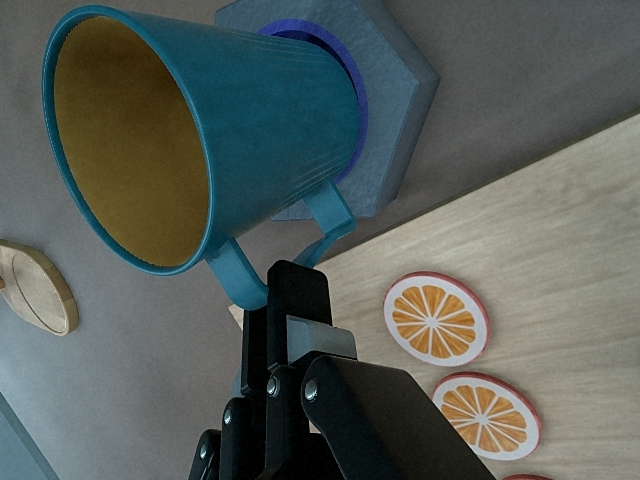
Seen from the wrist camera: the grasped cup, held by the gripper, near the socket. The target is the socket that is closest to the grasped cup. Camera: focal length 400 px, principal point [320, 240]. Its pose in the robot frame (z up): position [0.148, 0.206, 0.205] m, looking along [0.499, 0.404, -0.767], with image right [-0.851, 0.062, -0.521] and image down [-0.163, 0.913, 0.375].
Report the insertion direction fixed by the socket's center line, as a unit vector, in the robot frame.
[0.00, 0.00, -1.00]
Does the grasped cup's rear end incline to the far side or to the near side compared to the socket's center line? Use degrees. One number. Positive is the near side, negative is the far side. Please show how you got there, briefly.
If it were straight, the grasped cup would be seen about 35° from end-on
It's seen about 36° from end-on
Its rear end leans 36 - 35 = 1° to the far side, so its leading end points to the near side
Answer: -1
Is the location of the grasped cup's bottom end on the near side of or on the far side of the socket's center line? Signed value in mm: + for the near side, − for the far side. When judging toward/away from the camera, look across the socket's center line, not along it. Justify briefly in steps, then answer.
Leading end at [299, 118], socket at [292, 113]
Gap along the axis ≈ 3.1 mm
Pushed straight in, it lands at [302, 117]
Its miss has a component of 8.6 px to the near side
Scale that way ≈ 1.62 px/mm
Offset = 8.6 / 1.62 = 5.3 mm
Answer: +5.3
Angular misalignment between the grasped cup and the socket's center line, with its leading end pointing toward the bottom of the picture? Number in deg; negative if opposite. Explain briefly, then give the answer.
Leading end at [299, 118]
50 mm back along its center line: [227, 133]
If it were straight, that would be at [228, 136]
The difference has a component of 2.9 px toward the top of the picture
At about 2.63 px/mm, that's 2.9 / 2.63 = 1.1 mm
Its rear end leans asin(1.1 / 50) = 1° that way, so its leading end points toward the bottom of the picture
Answer: +1
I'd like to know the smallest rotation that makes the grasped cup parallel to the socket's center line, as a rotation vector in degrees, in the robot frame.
[-1, -1, 0]
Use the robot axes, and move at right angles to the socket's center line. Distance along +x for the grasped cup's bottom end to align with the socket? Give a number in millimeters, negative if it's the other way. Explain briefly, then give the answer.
Move toward the bottom of the picture ≈ -3.2 mm, along [-0.19, 0.98, 0.00]
Move to the far side ≈ 5.3 mm, along [0.98, 0.19, 0.00]
x: -3.2 × -0.19 + 5.3 × 0.98 = 5.8 mm
Answer: +5.8
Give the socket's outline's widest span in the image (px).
156
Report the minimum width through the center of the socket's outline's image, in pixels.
121
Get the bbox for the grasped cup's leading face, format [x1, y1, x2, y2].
[246, 41, 360, 186]
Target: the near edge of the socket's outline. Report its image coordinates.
[357, 97]
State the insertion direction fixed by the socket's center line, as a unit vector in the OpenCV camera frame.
[0.52, -0.37, 0.77]
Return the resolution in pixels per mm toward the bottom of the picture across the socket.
2.1
